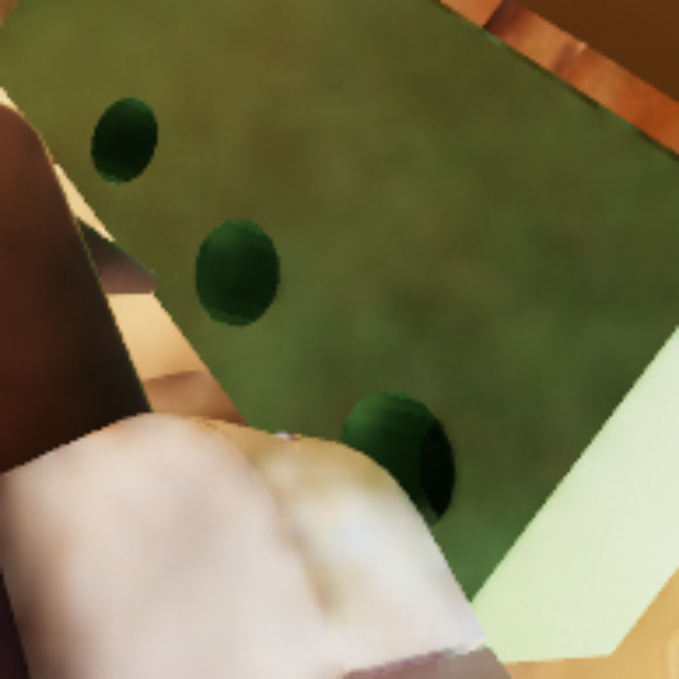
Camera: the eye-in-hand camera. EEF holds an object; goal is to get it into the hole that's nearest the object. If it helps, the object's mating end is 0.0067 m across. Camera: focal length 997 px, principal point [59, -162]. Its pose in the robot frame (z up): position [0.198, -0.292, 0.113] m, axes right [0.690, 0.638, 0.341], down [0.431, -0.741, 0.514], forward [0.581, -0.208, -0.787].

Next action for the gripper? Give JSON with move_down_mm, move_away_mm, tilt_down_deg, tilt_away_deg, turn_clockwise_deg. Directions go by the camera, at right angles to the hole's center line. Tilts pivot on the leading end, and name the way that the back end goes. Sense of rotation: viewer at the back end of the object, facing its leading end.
{"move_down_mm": -3.3, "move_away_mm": -2.7, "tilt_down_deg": 0, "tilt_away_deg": 7, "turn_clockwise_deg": 0}
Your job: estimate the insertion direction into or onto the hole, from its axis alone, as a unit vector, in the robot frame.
[1.00, -0.03, 0.00]
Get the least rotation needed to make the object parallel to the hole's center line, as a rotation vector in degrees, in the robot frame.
[0, -6, 5]
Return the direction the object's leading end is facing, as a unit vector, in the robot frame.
[0.99, -0.11, -0.10]
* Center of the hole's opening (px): [235, 272]
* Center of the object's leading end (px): [149, 282]
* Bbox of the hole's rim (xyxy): [194, 219, 279, 327]
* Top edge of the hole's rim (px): [247, 219]
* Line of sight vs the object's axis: 32°
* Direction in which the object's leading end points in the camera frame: [0.58, 0.46, 0.68]
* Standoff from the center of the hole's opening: 9.0 mm
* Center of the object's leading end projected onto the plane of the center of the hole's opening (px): [205, 299]
